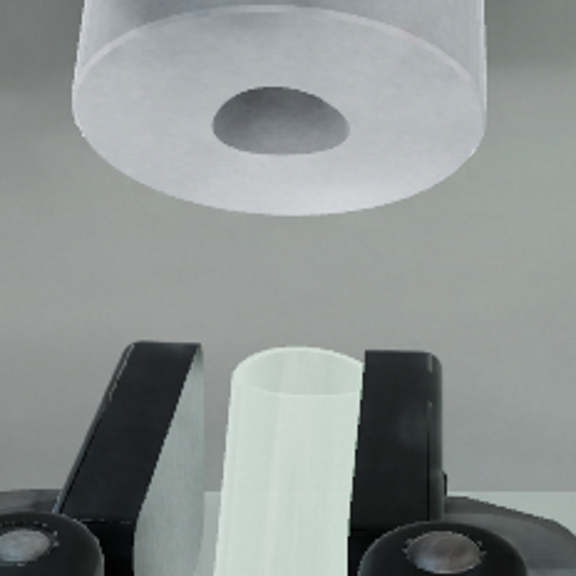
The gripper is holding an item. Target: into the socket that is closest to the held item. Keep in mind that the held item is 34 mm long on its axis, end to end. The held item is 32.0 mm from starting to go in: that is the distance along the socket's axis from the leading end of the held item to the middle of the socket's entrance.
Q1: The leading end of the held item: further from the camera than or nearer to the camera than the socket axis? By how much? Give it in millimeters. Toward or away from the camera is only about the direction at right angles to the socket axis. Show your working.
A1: Leading end at [305, 374], socket at [279, 123]
Gap along the axis ≈ 32.0 mm
Pushed straight in, it lands at [317, 102]
Its miss has a component of 23.3 px nearer to the camera
Scale that way ≈ 4.38 px/mm
Offset = 23.3 / 4.38 = 5.3 mm
=> 5.3 mm nearer
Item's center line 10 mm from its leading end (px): [299, 472]
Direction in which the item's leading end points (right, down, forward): [0.04, -0.83, 0.55]
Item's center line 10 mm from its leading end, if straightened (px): [301, 472]
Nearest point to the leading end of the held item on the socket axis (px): [264, 392]
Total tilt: 2°
